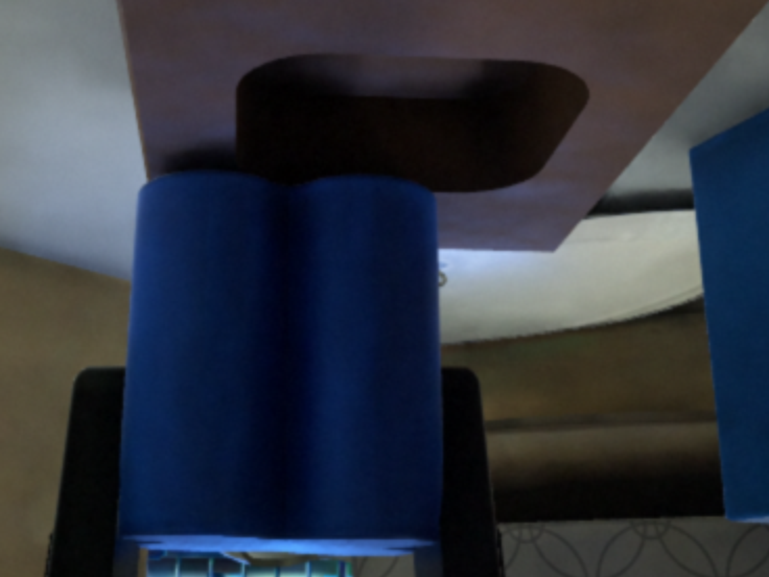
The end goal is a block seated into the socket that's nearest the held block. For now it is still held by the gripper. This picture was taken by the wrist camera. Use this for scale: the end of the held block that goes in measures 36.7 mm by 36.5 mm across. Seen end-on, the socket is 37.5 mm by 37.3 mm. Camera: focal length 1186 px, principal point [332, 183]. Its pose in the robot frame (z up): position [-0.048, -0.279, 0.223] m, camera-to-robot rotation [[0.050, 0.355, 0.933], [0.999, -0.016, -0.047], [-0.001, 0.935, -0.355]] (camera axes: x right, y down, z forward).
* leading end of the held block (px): [284, 220]
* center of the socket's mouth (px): [400, 132]
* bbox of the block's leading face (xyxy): [131, 165, 449, 264]
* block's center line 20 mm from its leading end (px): [282, 375]
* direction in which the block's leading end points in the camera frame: [0.00, -0.94, 0.35]
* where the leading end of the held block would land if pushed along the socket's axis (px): [284, 198]
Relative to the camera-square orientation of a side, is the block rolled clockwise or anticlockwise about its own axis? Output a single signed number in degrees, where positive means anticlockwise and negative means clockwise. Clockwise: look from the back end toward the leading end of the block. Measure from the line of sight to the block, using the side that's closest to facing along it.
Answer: -3
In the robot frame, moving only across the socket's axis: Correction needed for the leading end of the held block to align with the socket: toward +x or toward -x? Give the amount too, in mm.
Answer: 20.9 mm -x
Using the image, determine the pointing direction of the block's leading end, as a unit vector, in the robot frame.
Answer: [-0.01, 0.00, -1.00]
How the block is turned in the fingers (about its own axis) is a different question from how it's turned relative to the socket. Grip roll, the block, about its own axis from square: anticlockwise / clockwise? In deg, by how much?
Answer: 1° clockwise
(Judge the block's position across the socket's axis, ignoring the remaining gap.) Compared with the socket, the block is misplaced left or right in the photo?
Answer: Left
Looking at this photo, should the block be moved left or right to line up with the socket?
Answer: It should be moved right.
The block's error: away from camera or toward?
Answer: Away from the camera.
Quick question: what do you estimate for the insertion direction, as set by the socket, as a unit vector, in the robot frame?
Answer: [0.00, 0.00, -1.00]
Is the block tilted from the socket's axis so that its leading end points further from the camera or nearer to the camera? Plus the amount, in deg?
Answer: 0°
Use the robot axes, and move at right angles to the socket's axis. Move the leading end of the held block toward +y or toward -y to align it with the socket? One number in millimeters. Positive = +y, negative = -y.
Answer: +15.0
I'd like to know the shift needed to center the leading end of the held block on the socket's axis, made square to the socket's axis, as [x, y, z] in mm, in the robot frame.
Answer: [-20.9, 15.0, 0.0]
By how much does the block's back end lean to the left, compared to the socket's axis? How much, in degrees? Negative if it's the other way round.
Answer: 0
